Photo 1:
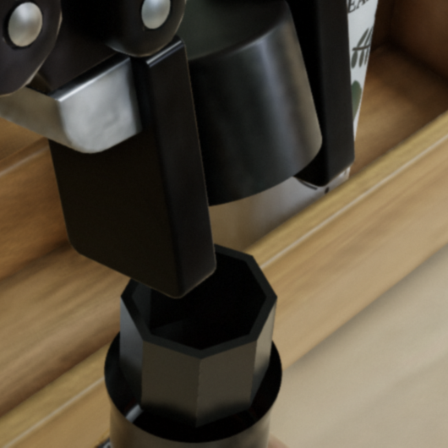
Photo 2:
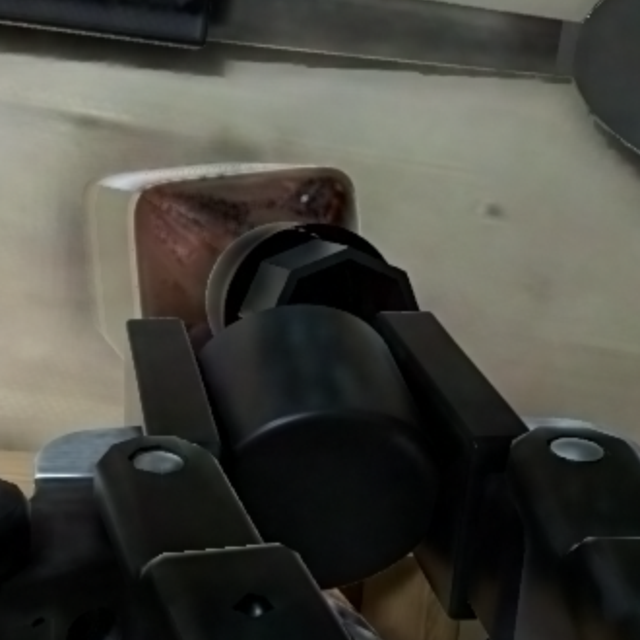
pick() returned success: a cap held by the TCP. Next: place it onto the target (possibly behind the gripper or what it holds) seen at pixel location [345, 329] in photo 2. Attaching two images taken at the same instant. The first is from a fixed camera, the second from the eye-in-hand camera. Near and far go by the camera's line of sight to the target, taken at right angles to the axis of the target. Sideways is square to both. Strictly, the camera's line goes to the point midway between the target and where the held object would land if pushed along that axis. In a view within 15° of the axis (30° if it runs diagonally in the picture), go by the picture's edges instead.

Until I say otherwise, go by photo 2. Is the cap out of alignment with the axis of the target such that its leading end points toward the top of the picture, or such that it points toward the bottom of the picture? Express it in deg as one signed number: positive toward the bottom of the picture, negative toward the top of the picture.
-25
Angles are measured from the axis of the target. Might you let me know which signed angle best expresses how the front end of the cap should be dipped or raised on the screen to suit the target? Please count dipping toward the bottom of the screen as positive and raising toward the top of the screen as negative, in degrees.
+25°
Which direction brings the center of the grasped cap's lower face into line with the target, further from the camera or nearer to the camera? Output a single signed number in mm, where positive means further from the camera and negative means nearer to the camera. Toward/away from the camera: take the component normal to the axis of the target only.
+7.2
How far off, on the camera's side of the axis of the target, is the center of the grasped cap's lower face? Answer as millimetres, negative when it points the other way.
+7.2
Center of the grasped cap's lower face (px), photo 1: (231, 160)
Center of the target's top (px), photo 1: (200, 296)
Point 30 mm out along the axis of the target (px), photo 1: (211, 142)
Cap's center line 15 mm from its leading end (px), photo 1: (200, 63)
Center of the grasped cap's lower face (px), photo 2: (287, 393)
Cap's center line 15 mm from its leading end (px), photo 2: (313, 476)
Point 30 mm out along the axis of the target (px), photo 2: (428, 365)
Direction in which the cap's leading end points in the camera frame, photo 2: [-0.03, -0.59, 0.81]
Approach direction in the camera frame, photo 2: [-0.06, -0.14, 0.99]
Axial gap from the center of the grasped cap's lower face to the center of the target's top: 14.7 mm
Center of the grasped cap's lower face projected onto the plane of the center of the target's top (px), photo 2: (259, 372)
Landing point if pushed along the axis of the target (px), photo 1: (225, 232)
